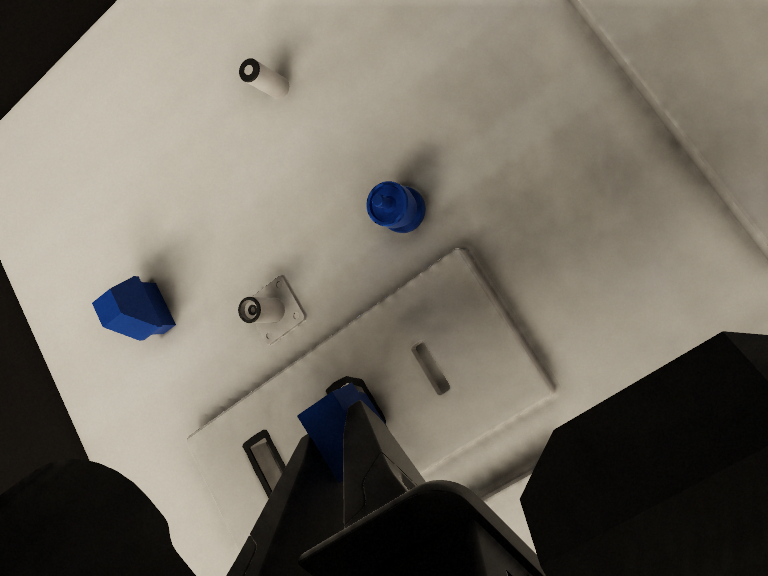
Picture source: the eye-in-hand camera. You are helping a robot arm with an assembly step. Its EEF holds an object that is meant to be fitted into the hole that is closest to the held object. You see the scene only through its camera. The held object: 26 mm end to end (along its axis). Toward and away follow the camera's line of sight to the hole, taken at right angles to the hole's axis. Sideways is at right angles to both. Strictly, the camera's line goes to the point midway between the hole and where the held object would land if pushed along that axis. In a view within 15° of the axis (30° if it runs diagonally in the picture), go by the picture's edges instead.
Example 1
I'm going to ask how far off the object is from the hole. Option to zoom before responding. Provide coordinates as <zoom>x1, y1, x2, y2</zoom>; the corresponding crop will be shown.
<zoom>260, 340, 420, 500</zoom>
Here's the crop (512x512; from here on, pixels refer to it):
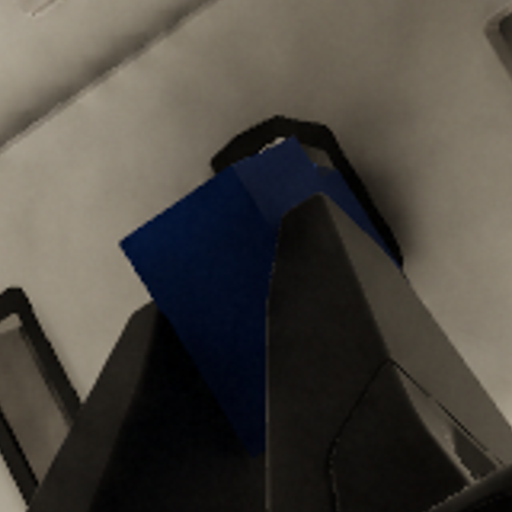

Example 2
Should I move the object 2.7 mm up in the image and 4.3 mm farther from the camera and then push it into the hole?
Not yet. Swing the object's tail end 5° up in the image and 4° farther from the camera, pivoting on its leading end. Then make that move, and slide it straight in.
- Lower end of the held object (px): (339, 249)
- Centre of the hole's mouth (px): (313, 227)
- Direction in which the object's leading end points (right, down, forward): [0.29, -0.02, 0.96]
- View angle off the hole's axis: 26°
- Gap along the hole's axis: 4.9 mm
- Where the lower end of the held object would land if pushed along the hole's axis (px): (360, 241)
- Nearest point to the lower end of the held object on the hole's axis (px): (292, 234)
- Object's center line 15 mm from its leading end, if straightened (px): (269, 273)
